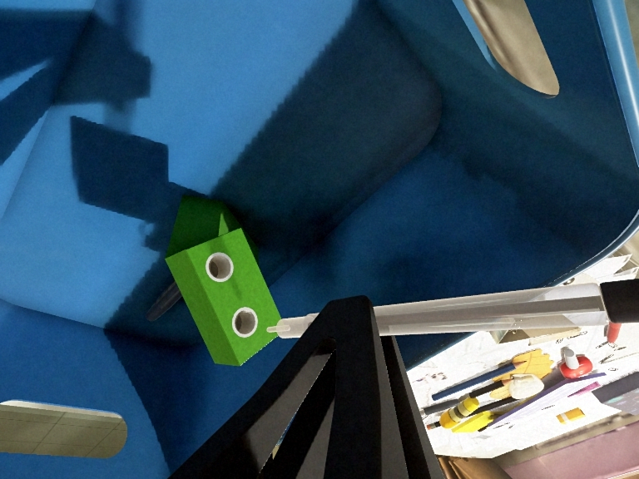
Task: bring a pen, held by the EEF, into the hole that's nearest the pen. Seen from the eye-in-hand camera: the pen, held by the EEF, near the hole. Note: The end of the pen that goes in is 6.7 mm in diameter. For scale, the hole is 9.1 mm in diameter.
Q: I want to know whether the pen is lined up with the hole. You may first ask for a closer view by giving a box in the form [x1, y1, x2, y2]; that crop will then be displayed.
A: [200, 280, 330, 410]
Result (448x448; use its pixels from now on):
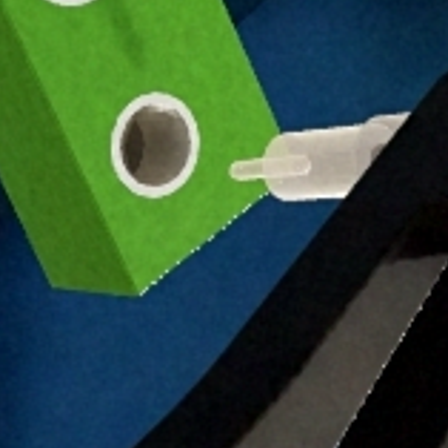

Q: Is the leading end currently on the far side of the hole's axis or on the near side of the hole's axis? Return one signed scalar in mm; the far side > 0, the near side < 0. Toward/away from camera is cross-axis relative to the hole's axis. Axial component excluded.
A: 5.0

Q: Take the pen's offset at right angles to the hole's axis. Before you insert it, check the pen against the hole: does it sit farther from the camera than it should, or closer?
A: Farther

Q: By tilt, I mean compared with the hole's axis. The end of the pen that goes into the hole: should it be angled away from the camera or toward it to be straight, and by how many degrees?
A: Away from the camera, 4°

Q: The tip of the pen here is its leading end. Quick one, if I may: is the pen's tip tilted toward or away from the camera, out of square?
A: Toward

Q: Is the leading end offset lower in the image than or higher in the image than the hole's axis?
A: lower

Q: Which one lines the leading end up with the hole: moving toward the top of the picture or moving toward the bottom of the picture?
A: up

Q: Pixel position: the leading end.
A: (232, 170)

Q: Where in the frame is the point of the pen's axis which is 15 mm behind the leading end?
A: (327, 163)

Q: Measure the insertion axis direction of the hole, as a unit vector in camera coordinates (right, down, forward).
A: [-0.70, 0.21, 0.68]

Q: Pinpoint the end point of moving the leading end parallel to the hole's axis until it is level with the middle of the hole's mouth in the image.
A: (194, 172)
